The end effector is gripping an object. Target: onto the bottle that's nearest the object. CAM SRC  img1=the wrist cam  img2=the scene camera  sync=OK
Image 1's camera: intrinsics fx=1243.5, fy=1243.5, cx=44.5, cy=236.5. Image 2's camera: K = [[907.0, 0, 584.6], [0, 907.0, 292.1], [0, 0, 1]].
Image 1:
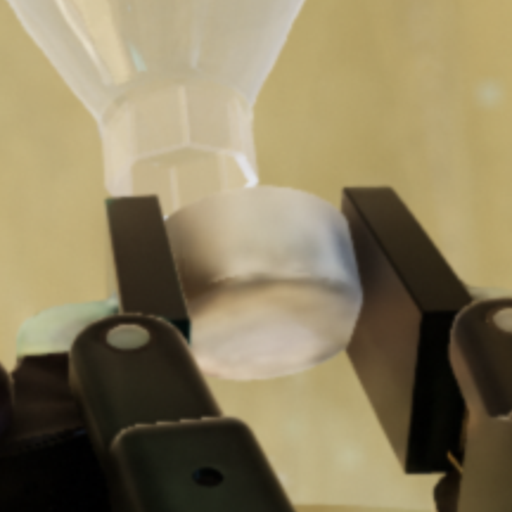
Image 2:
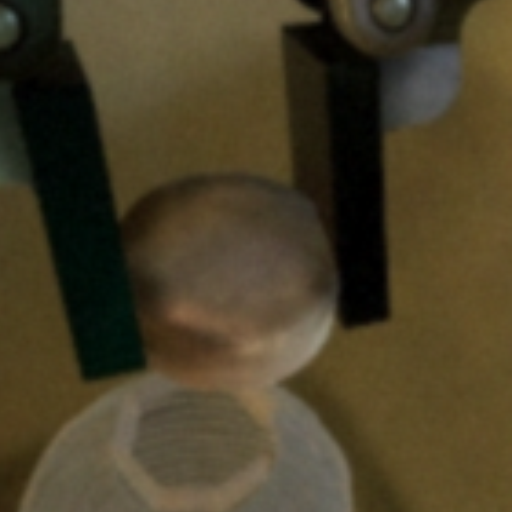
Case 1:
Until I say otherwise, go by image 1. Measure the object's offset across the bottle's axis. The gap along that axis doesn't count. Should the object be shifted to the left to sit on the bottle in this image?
Yes
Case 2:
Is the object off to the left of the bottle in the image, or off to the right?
It's off to the right.
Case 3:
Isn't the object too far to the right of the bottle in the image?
Yes
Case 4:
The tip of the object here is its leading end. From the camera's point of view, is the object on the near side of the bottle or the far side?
The near side.
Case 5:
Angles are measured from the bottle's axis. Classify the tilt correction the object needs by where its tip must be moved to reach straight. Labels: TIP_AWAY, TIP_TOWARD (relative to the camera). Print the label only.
TIP_TOWARD
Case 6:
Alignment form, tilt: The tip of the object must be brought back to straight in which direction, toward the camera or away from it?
The tip must be brought back 5.7° toward the camera.
